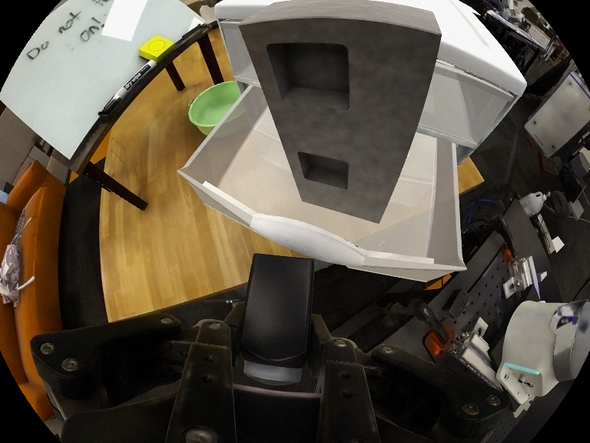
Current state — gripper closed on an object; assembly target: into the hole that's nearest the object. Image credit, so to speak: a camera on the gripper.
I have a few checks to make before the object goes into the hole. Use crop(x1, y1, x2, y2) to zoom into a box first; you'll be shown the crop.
crop(180, 110, 500, 430)
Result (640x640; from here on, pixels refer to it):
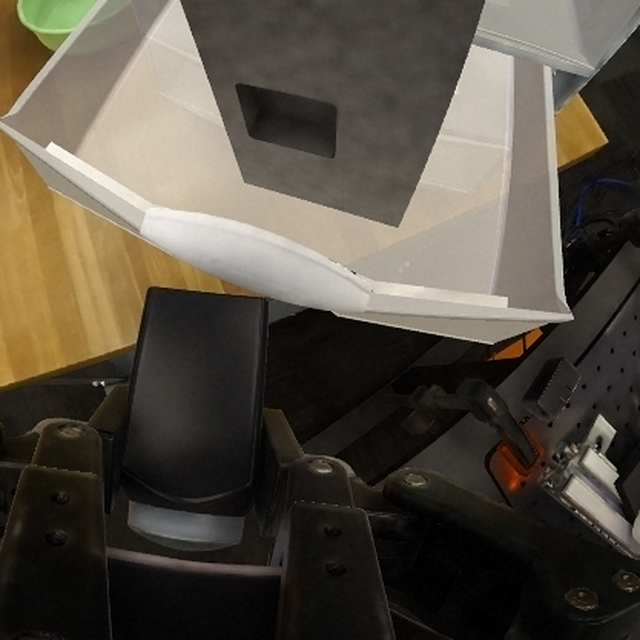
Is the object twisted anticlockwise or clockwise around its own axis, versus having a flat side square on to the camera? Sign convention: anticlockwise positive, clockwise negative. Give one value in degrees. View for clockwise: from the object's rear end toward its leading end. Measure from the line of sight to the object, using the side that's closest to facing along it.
6
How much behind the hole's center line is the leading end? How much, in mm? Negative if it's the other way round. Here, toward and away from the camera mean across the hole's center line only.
0.3
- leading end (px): (210, 316)
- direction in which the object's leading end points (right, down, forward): [0.11, -0.81, 0.58]
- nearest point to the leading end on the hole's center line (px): (210, 316)
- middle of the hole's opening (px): (288, 122)
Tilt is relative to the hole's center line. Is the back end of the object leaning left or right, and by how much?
Right, 13°
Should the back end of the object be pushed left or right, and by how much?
Left, 13°
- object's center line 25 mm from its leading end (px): (199, 393)
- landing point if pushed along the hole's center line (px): (288, 123)
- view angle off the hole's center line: 59°
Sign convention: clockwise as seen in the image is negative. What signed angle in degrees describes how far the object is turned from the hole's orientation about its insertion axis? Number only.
-6
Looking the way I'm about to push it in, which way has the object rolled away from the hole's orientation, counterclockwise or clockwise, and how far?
Clockwise, 6°.
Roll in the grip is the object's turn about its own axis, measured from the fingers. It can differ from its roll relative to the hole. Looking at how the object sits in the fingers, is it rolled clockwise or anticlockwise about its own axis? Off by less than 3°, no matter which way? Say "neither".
anticlockwise
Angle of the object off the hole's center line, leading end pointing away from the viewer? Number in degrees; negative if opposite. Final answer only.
20
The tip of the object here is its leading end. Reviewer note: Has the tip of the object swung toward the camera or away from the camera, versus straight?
The tip has swung 20° away from the camera.
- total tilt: 23°
